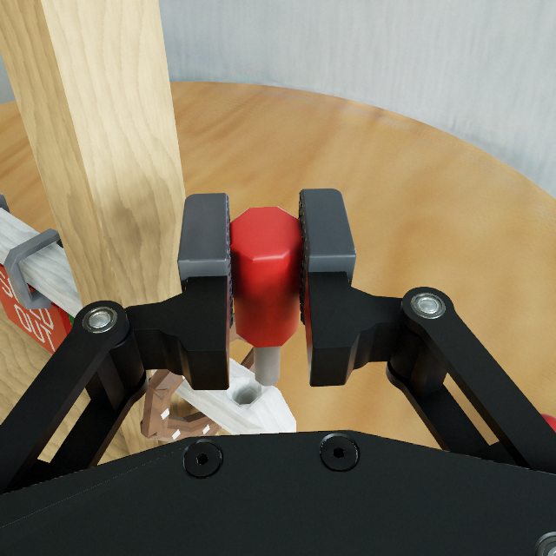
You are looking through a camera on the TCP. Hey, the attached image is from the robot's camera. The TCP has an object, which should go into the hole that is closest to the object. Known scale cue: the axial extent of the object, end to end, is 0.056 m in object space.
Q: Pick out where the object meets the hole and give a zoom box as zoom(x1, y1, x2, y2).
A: zoom(190, 260, 410, 480)
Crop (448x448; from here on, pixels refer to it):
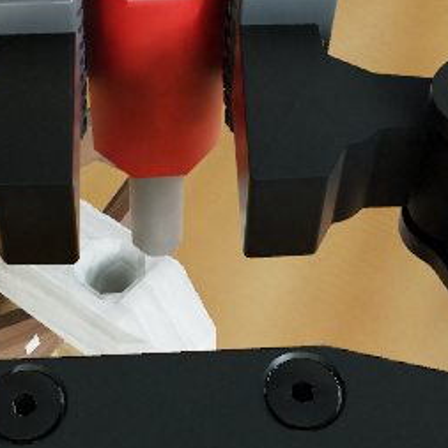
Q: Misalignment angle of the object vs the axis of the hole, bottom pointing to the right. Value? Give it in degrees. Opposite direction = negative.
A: 0
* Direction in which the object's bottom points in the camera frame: [-0.01, 0.61, 0.79]
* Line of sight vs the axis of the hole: 38 degrees
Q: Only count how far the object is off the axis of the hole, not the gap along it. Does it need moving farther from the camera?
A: Yes.
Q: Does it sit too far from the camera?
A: No.
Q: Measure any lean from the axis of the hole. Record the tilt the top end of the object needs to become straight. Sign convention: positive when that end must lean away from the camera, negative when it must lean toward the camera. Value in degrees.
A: 11°
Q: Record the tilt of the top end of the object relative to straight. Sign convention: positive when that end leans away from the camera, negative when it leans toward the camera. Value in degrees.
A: -11°
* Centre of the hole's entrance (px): (109, 266)
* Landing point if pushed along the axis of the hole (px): (159, 312)
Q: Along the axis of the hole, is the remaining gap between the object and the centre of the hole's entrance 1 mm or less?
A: No
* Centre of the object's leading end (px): (156, 248)
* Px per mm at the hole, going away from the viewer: 5.9
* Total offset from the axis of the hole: 10.0 mm
